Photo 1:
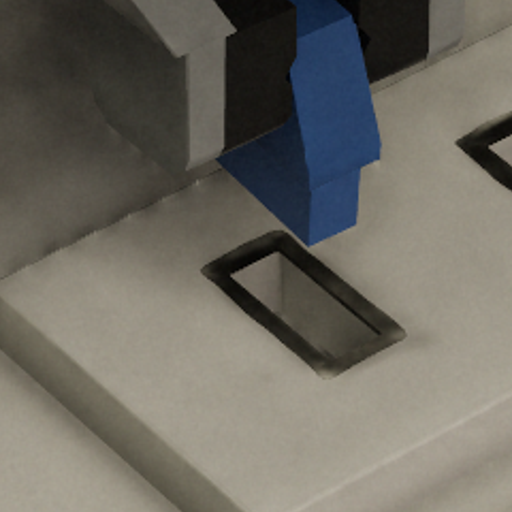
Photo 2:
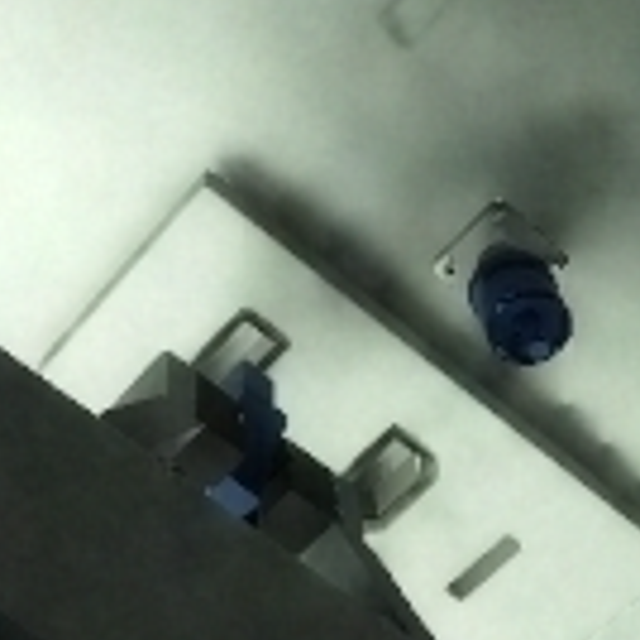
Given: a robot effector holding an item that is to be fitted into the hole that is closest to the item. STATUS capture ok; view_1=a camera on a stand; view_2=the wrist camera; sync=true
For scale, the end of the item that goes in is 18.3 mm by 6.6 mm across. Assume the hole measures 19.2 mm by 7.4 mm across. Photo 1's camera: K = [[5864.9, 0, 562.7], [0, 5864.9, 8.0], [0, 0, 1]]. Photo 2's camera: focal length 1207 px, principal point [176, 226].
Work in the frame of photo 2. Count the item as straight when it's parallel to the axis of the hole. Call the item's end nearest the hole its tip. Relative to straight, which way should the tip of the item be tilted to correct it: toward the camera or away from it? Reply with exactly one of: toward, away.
away
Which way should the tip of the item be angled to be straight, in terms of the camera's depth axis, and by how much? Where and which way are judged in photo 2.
Away from the camera, 4°
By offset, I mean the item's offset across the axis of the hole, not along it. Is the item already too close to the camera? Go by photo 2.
Yes
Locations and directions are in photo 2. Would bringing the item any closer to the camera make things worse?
Yes
